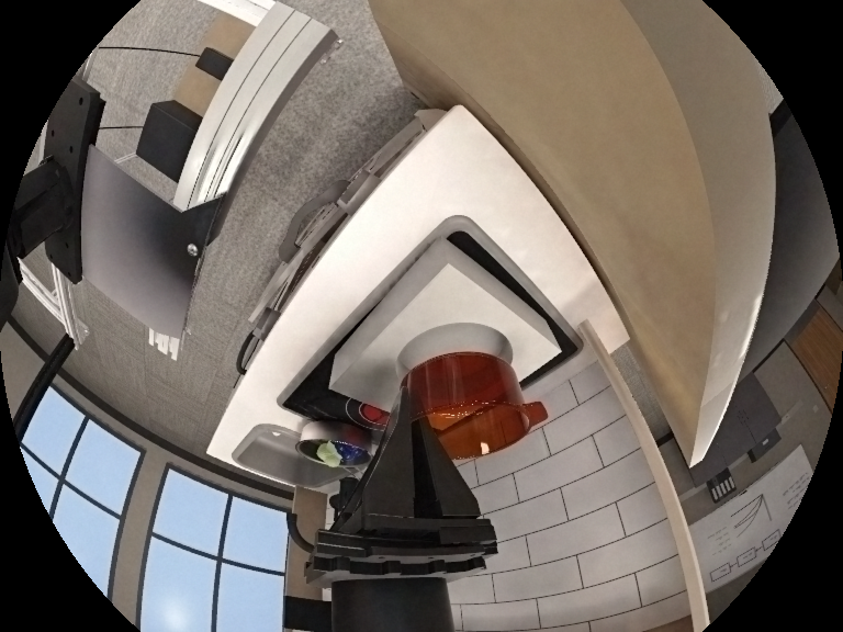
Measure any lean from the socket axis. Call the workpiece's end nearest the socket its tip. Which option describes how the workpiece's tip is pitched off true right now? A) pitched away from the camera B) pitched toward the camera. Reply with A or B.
B
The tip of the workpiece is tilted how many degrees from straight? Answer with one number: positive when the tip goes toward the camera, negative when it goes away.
+2°
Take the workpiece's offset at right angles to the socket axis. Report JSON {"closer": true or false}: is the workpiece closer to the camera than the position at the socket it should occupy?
{"closer": false}
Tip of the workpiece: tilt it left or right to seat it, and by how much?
Left by 2°
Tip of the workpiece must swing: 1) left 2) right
1
